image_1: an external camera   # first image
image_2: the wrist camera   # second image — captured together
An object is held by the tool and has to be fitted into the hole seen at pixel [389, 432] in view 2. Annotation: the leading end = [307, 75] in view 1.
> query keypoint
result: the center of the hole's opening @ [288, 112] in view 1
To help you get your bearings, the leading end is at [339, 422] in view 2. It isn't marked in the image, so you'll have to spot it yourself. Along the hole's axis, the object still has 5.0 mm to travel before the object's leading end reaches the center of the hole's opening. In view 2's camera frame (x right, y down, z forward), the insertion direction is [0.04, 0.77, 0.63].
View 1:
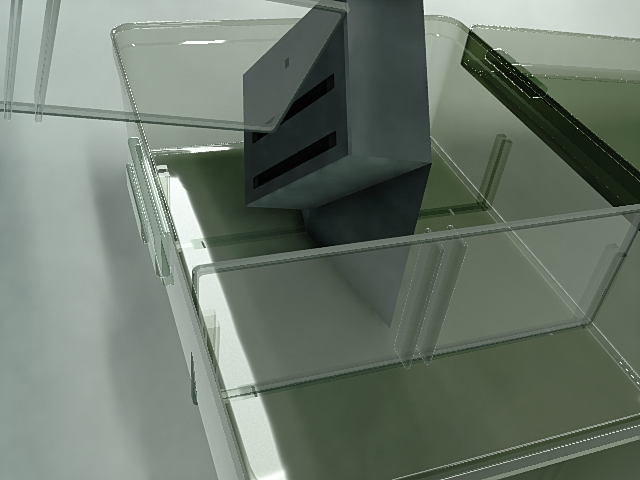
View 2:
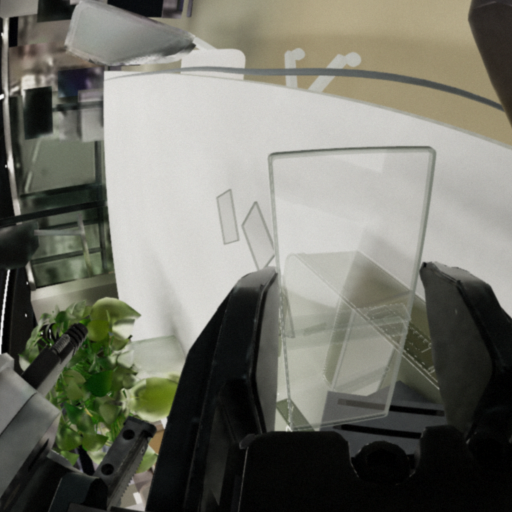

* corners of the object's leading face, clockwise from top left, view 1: [347, 2], [349, 10], [274, 134], [273, 127]
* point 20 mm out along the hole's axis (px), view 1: [208, 103]
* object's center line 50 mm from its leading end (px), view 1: [57, 43]
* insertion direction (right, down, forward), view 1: [0.89, 0.03, 0.45]
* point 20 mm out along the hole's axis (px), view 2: [397, 407]
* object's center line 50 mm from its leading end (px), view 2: [346, 336]
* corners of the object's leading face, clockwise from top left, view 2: [290, 427], [385, 412], [387, 416], [290, 431]
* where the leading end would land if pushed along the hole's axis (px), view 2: [338, 428]
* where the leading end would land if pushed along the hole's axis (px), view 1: [328, 78]

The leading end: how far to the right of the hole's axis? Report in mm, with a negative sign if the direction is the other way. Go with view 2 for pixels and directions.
-21

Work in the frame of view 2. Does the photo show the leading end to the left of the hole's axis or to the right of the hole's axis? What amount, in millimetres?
left, 21 mm

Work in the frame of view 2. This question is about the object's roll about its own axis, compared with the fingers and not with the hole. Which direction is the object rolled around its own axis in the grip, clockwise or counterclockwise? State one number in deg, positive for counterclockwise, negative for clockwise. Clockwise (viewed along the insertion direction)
10

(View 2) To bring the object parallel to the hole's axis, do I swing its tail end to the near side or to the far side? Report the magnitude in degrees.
near side, 1°

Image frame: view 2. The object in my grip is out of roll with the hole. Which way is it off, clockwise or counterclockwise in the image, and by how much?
Counterclockwise, by 20°.

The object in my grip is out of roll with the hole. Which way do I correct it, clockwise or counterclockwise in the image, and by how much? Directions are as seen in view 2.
Clockwise, by 20°.
